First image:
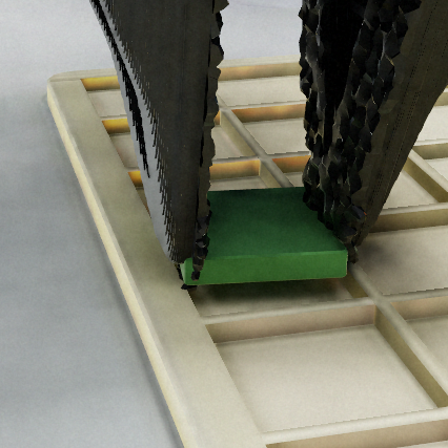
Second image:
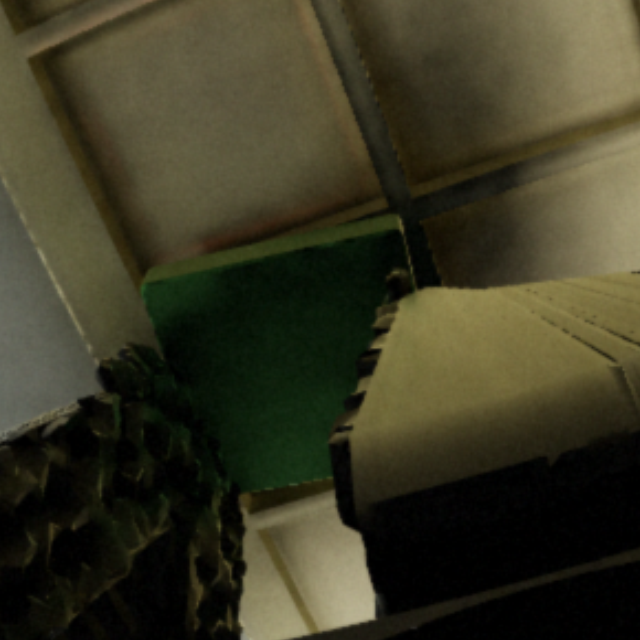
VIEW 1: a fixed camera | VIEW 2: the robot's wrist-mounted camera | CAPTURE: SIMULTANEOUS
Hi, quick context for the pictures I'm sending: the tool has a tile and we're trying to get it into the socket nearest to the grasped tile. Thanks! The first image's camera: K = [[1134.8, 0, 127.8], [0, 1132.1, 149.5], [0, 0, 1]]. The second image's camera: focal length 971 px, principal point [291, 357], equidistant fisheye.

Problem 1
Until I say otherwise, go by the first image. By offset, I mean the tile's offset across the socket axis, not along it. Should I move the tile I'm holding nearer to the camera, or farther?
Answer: I should move it nearer.

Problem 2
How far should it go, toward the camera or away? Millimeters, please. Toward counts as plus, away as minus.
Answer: +4.5 mm

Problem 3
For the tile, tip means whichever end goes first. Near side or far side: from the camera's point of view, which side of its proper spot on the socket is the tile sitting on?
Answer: Far side

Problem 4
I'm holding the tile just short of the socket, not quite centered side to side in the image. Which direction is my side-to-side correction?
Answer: Rightward.

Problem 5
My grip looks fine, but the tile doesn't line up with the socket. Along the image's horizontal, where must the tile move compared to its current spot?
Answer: To the right of it.

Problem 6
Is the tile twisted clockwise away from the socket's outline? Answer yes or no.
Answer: Yes

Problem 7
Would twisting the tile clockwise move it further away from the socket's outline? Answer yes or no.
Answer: Yes

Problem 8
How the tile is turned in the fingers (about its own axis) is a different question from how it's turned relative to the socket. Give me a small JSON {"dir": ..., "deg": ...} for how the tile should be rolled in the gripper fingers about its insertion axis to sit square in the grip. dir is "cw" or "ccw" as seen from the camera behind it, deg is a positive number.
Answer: {"dir": "ccw", "deg": 5}

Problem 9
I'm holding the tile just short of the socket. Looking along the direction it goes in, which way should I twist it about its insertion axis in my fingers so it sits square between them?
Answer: Counterclockwise
